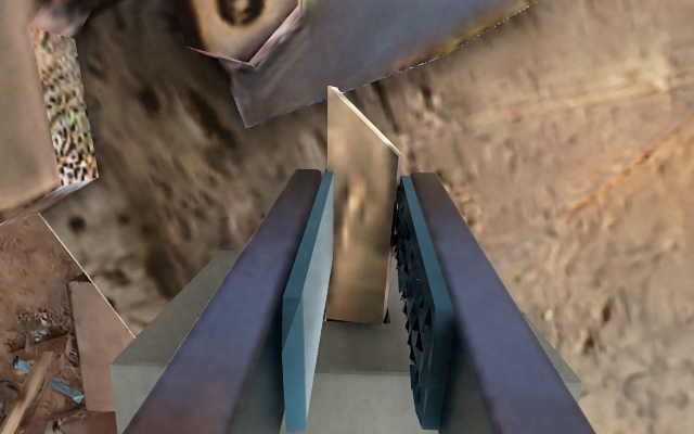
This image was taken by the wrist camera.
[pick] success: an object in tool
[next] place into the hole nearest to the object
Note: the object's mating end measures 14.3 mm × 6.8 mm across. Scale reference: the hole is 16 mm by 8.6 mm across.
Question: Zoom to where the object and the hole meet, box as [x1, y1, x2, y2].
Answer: [190, 60, 550, 420]
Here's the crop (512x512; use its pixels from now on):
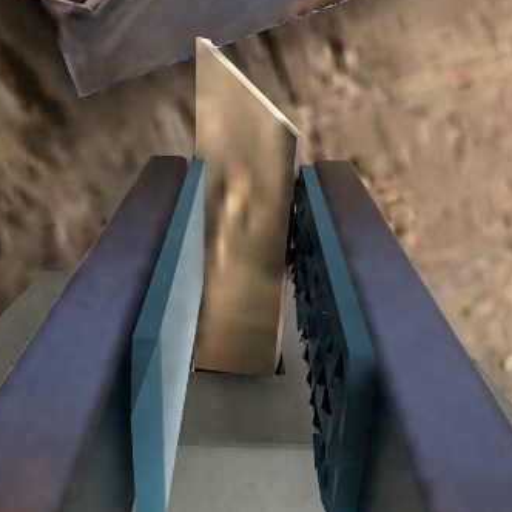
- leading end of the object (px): (237, 364)
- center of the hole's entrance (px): (238, 361)
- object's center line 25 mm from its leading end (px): (244, 222)
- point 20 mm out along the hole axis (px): (242, 253)
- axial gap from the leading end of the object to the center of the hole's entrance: 1.3 mm
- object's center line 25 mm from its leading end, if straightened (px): (243, 222)
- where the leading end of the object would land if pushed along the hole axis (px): (237, 371)

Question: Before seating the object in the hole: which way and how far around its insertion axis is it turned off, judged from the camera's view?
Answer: clockwise 13°

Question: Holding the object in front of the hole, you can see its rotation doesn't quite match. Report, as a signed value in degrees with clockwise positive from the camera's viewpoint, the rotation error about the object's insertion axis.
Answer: +13 degrees

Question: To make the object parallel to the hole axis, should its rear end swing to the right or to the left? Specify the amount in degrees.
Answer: 0 deg

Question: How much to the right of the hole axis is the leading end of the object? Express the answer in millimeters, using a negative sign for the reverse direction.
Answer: -0.2

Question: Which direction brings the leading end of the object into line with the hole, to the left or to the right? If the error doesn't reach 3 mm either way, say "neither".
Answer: neither

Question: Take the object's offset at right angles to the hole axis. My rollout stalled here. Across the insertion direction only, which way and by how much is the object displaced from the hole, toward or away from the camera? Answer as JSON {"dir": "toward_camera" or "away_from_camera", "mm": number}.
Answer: {"dir": "toward_camera", "mm": 3.5}

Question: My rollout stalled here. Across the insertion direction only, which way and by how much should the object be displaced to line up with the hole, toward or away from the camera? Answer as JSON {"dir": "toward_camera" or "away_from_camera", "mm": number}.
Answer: {"dir": "away_from_camera", "mm": 3.5}

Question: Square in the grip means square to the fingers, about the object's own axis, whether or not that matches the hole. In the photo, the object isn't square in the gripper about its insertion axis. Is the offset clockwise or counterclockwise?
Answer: Clockwise
